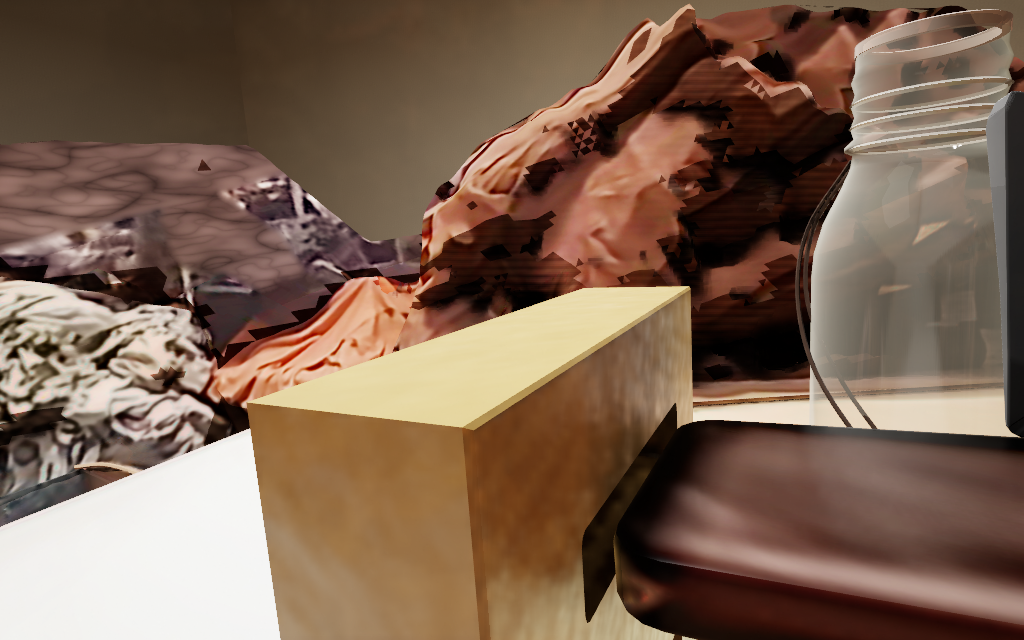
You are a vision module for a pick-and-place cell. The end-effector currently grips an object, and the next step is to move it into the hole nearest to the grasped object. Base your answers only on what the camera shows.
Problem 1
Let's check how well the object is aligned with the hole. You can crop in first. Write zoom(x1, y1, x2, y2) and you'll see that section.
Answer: zoom(444, 60, 1024, 640)
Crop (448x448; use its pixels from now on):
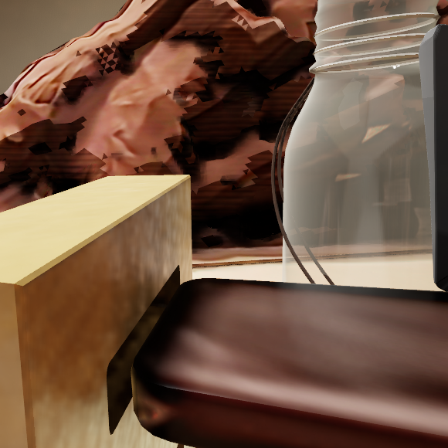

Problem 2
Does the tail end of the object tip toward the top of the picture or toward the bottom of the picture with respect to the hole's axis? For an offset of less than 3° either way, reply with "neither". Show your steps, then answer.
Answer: Leading end at (160, 335)
50 mm back along its center line: (356, 359)
If it were straight, that would be at (356, 365)
The difference has a component of 6.1 px toward the top of the picture
At about 4.13 px/mm, that's 6.1 / 4.13 = 1.5 mm
Its tail end leans asin(1.5 / 50) = 2° that way, so its leading end points toward the bottom of the picture
=> neither

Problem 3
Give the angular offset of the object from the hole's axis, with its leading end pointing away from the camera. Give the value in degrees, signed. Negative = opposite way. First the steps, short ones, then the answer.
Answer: If it were straight, the object would be seen about 77° from end-on
It's seen about 76° from end-on
Its tail end leans 77 - 76 = 1° nearer to the camera, so its leading end points further from the camera
=> 1
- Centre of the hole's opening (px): (153, 329)
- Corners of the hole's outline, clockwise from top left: (179, 262), (180, 307), (109, 439), (105, 367)
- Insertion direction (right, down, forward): [-0.89, -0.01, 0.46]
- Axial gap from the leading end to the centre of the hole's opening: 1.9 mm
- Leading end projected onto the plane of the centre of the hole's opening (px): (154, 334)
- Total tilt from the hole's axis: 2°
